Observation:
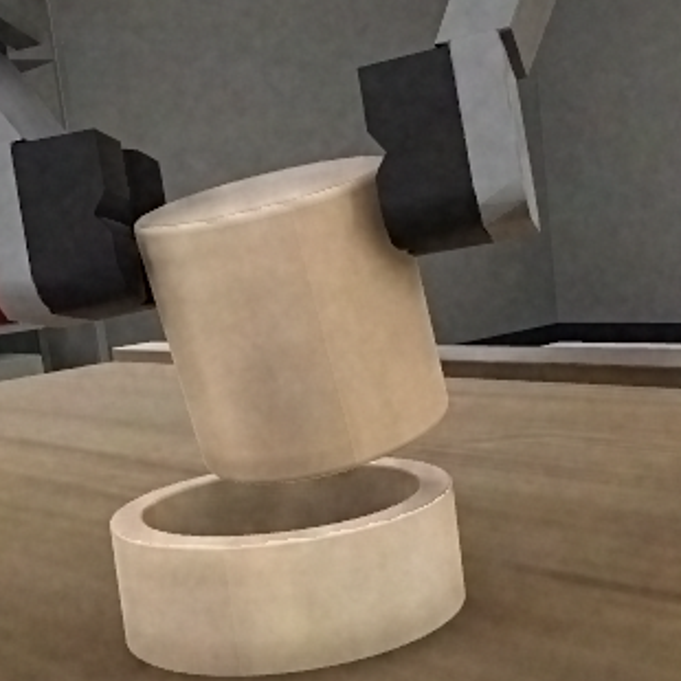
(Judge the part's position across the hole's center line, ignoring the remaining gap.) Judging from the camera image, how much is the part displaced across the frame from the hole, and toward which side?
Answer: 6 mm toward the right
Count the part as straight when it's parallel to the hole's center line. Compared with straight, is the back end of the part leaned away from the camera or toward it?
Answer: Toward the camera
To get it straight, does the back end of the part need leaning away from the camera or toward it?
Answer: Away from the camera
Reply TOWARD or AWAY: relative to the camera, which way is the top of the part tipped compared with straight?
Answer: TOWARD
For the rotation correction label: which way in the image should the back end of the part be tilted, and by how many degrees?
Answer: Right, 8°
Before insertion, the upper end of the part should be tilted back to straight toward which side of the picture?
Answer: Right
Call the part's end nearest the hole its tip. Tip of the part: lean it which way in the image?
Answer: Left
